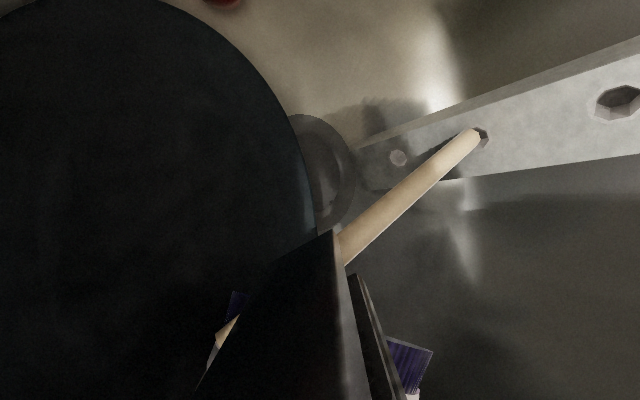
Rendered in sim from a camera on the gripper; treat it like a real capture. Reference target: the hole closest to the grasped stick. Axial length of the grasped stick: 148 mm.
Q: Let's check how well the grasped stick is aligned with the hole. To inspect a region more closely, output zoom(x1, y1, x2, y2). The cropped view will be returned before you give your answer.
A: zoom(420, 90, 520, 190)
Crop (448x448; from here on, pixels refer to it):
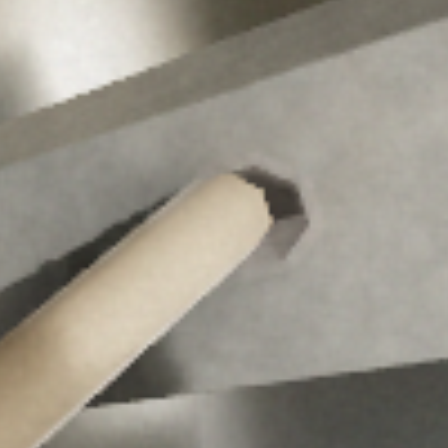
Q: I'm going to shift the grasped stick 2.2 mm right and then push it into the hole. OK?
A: Not yet. Swing the grasped stick's tail end 7 deg right and 5 deg toward the top of the picture, pivoting on its leading end. Then make that move, and push it straight in.
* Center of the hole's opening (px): (245, 219)
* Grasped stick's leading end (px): (223, 216)
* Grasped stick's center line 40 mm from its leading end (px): (41, 373)
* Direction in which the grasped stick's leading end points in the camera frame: [0.74, -0.53, 0.42]
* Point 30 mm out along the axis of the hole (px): (154, 329)
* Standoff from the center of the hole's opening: 1.8 mm
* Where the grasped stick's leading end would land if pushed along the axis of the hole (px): (227, 210)
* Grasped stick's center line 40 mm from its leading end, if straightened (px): (92, 368)
